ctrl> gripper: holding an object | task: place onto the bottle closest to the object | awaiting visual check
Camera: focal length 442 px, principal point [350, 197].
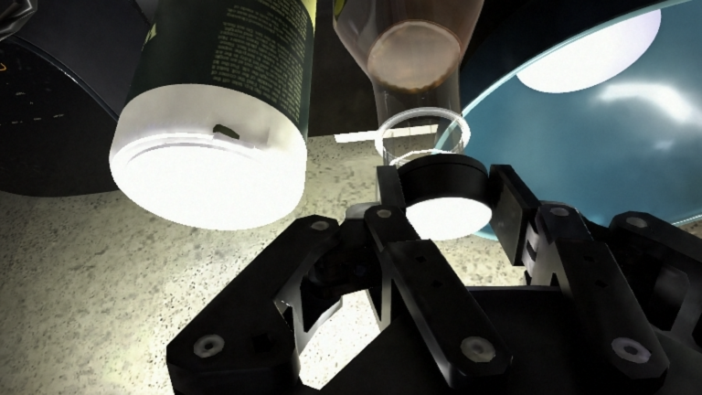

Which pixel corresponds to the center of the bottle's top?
[424, 173]

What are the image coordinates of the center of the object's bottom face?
[437, 180]

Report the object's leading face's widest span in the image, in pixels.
99

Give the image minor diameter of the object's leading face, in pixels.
51

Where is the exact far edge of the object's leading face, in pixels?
[439, 204]

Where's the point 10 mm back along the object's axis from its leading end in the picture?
[440, 202]

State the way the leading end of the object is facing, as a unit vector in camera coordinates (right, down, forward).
[-0.01, -0.86, 0.51]

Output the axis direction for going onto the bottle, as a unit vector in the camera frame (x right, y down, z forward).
[0.00, -0.87, 0.50]

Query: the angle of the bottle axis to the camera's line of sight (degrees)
58

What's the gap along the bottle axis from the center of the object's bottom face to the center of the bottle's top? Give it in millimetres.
3.0 mm

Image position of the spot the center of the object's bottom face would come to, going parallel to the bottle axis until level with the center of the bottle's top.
[436, 174]

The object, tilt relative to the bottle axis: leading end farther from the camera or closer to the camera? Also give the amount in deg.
1° farther

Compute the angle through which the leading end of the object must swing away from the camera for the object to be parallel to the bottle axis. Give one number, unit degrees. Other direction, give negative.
-1

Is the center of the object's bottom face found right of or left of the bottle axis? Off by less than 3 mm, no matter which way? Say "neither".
right

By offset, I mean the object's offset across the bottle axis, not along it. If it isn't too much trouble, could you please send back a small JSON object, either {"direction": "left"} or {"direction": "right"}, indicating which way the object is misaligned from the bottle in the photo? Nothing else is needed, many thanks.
{"direction": "right"}

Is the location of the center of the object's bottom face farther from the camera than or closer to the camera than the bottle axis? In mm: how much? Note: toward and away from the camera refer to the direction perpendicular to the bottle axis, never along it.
1.7 mm farther
